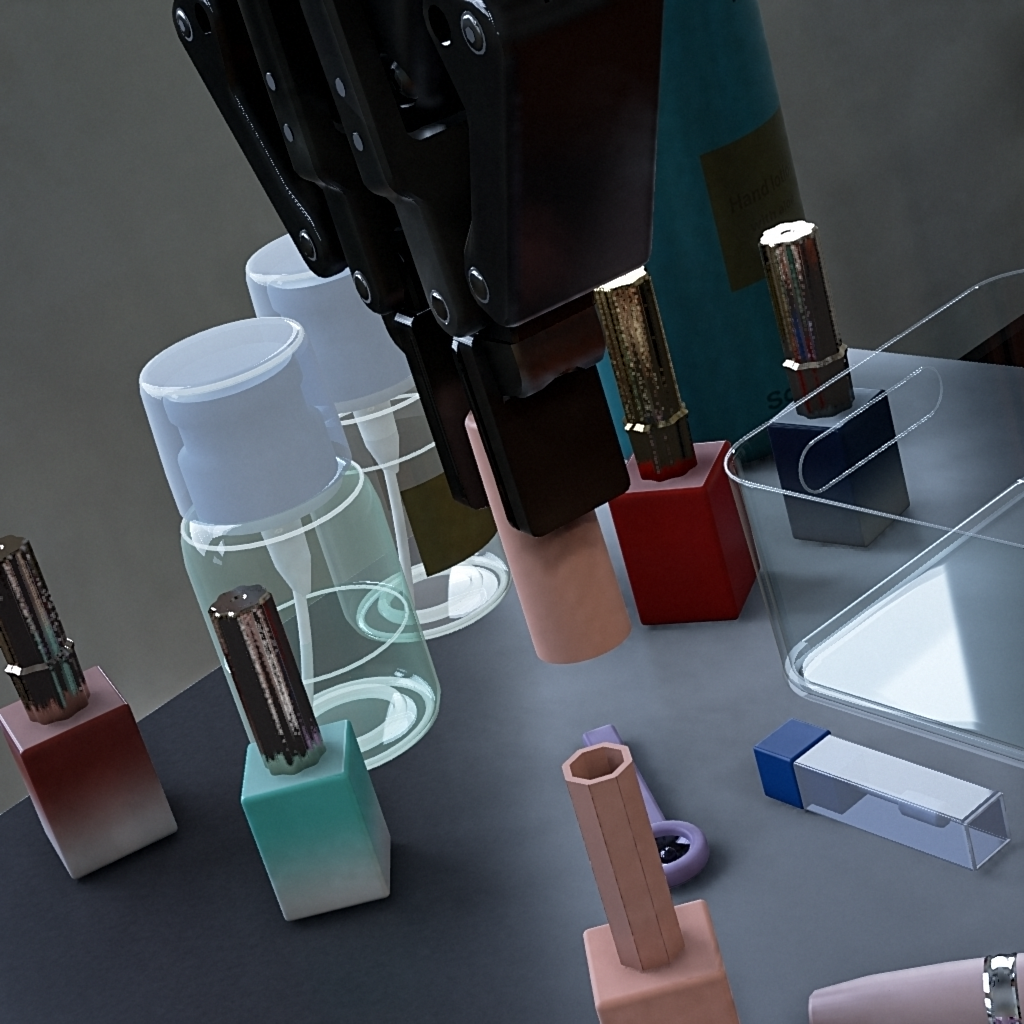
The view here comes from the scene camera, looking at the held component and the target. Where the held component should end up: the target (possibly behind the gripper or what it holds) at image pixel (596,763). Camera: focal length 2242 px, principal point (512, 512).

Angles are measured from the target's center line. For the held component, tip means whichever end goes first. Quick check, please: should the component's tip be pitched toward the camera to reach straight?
No
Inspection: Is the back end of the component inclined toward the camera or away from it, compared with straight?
The back end is inclined 3° away from the camera.
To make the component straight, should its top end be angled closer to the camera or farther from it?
It should be angled closer to the camera.
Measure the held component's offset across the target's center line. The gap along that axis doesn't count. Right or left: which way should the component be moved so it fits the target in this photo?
left
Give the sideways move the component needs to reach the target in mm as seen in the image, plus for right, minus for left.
-4.1 mm
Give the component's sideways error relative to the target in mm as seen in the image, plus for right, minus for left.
+4.1 mm
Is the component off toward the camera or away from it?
away
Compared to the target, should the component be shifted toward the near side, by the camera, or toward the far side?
Toward the near side, 1.5 mm.
